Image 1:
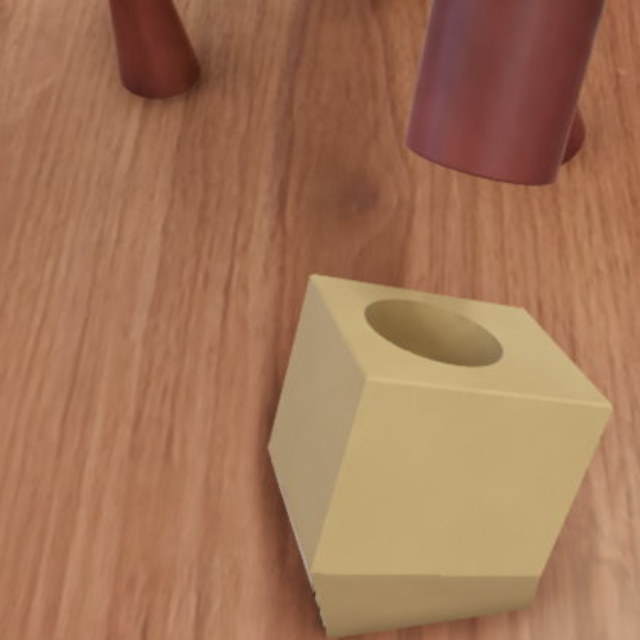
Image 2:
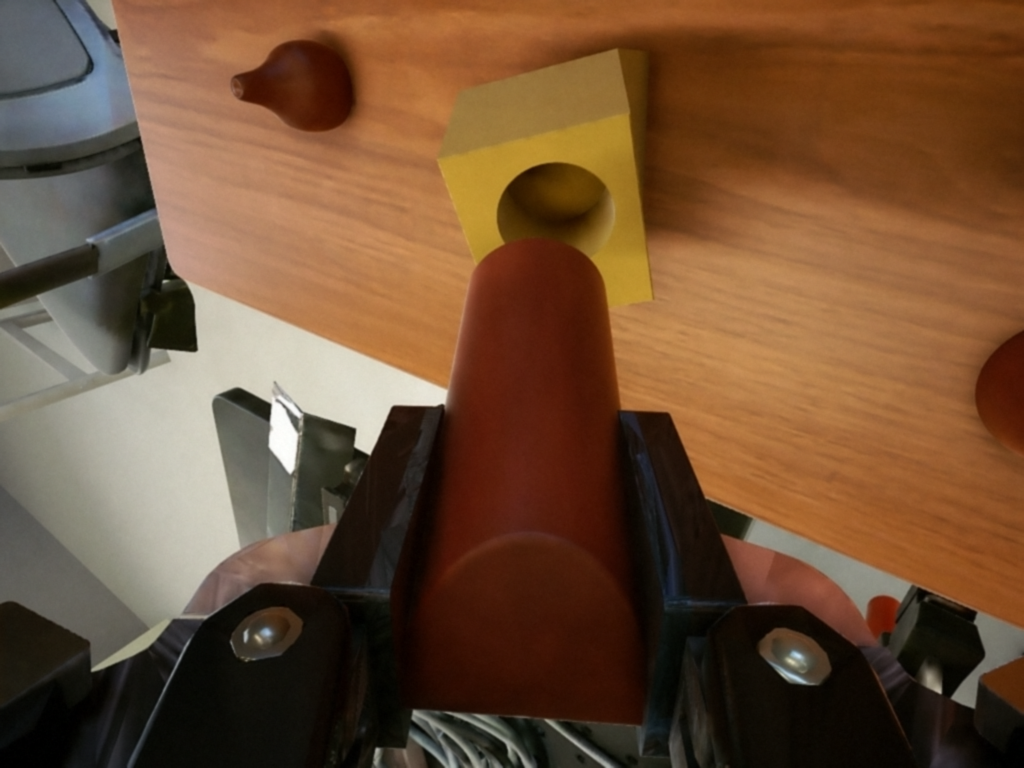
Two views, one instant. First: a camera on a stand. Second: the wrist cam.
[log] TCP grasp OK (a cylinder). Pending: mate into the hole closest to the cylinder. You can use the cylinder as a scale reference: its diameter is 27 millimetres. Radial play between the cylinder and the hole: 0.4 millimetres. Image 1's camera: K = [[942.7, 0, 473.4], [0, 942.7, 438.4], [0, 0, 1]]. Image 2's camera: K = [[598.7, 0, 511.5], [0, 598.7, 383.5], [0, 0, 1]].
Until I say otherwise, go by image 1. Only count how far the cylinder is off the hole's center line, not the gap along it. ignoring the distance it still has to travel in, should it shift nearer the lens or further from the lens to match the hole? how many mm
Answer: further from the lens, 4 mm
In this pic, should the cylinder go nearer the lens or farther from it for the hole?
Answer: Farther
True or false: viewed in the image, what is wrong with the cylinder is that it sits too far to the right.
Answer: False
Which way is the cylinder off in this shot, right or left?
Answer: It's off to the left.
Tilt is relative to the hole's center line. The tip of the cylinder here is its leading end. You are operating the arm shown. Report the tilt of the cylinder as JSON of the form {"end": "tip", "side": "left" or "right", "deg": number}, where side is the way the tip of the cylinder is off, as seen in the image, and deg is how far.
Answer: {"end": "tip", "side": "right", "deg": 4.4}
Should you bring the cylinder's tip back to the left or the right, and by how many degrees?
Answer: The left, 4.4°
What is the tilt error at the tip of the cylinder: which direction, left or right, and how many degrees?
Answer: Right, 4.4°
